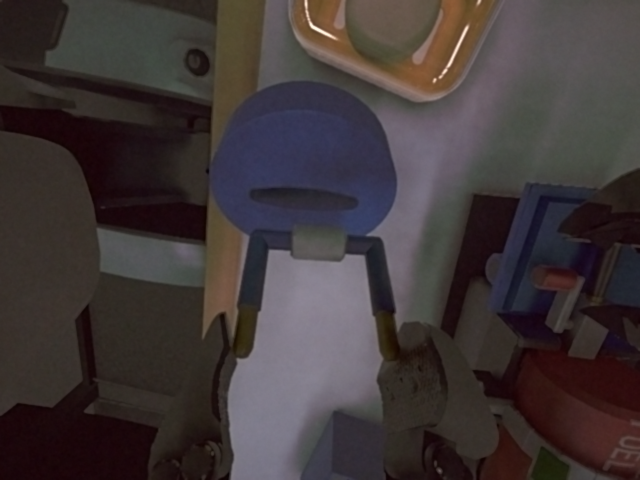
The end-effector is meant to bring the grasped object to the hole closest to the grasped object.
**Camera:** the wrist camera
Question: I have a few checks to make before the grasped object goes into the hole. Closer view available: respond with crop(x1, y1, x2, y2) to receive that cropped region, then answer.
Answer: crop(220, 80, 520, 380)
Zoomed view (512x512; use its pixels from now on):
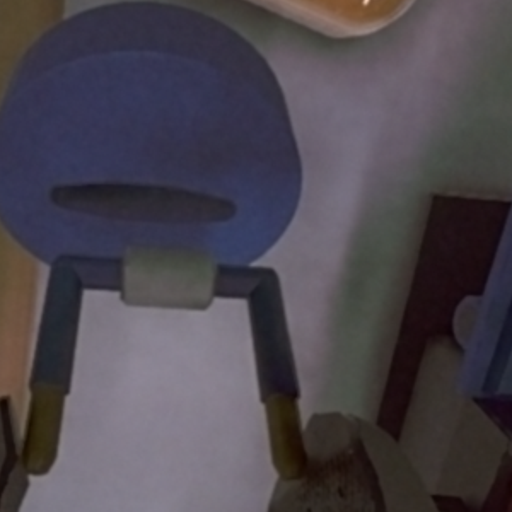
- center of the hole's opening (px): [144, 203]
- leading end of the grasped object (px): [167, 254]
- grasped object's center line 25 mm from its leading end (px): [167, 321]
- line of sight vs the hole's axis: 44.0 degrees
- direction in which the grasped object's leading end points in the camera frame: [-0.01, -0.79, 0.61]
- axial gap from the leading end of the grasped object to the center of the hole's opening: 35.7 mm
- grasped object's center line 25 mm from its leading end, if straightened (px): [166, 321]
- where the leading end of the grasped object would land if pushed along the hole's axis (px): [168, 179]
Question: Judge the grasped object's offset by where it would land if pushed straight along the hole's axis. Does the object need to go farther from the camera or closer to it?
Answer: Farther from the camera, by 12.6 mm.
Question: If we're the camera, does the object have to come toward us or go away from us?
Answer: away from us
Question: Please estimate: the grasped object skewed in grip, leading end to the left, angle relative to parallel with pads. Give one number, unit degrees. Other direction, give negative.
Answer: 0.6
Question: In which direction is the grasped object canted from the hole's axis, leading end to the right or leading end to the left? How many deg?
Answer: 0.6 degrees left
